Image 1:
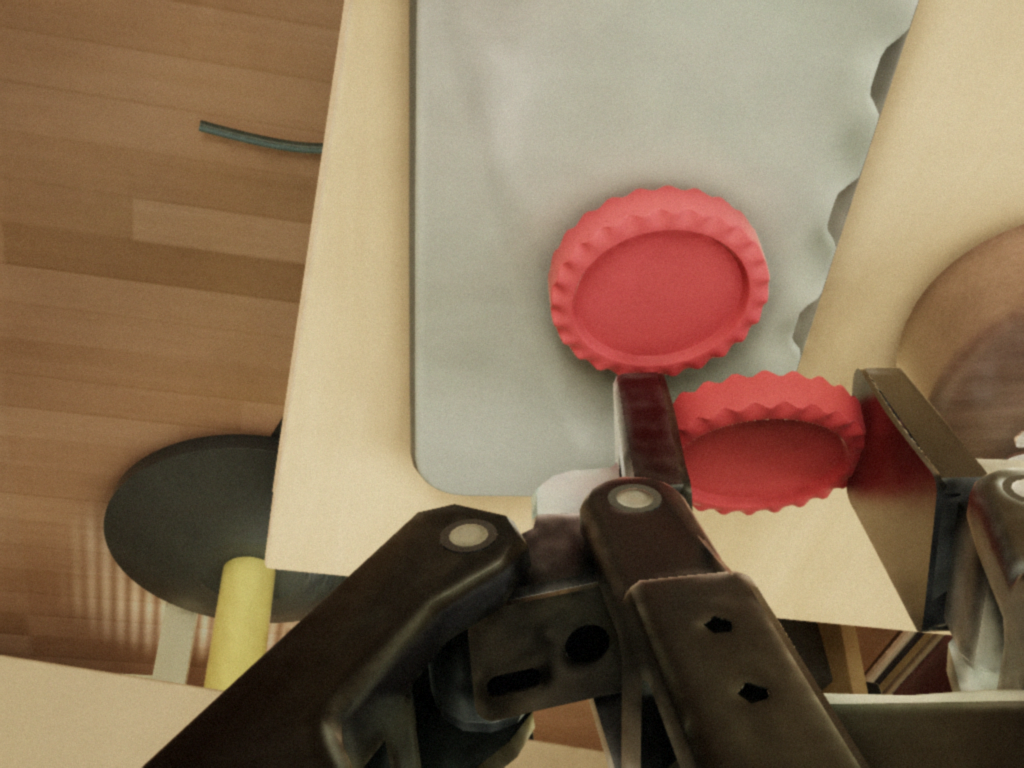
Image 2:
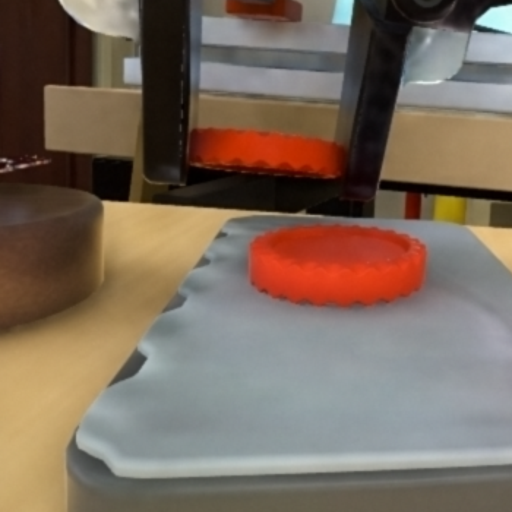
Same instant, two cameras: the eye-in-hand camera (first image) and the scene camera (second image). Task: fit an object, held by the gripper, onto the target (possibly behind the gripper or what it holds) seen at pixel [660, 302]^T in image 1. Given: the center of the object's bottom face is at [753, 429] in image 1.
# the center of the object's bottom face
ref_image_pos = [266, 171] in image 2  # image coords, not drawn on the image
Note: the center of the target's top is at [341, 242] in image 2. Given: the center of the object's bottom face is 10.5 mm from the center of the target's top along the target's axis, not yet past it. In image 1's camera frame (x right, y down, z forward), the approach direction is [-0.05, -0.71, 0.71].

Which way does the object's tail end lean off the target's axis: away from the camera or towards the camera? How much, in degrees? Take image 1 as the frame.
10° away

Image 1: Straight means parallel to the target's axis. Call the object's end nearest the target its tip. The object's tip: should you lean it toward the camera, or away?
away

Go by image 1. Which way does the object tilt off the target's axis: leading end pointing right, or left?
Right

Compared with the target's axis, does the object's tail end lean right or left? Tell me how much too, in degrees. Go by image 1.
6° left

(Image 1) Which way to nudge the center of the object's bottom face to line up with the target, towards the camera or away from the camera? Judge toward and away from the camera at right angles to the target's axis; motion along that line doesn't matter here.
Towards

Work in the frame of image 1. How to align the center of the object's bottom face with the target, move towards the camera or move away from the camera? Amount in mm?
20.0 mm towards

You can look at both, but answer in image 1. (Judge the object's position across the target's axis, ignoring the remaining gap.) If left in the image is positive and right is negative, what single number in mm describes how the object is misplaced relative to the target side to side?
-8.7 mm

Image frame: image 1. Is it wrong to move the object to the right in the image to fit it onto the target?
Yes
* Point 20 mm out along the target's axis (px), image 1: [682, 400]
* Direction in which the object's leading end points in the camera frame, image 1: [0.00, -0.83, 0.56]
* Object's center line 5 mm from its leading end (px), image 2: [269, 146]
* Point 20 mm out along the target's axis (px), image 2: [347, 135]
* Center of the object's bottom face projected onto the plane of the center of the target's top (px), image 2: [265, 221]
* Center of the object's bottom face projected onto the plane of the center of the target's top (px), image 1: [740, 380]

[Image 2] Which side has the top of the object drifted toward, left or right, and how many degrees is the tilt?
Right, 2°
